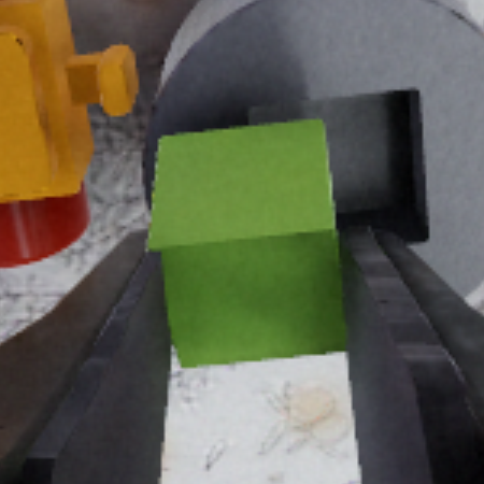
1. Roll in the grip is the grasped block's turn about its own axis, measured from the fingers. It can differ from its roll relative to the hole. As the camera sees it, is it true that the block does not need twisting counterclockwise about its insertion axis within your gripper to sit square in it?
Yes
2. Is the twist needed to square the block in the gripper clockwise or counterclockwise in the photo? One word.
clockwise
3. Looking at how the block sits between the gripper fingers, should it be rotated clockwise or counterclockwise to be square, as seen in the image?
Clockwise
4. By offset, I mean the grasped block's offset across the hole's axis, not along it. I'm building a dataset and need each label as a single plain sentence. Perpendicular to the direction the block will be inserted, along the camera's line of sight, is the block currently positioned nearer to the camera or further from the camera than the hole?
It is positioned nearer to the camera.
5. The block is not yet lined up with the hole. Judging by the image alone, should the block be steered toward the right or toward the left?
Toward the right
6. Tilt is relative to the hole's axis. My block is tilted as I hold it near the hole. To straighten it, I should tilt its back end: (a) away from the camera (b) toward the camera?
b
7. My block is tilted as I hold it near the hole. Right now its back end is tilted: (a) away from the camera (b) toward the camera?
a
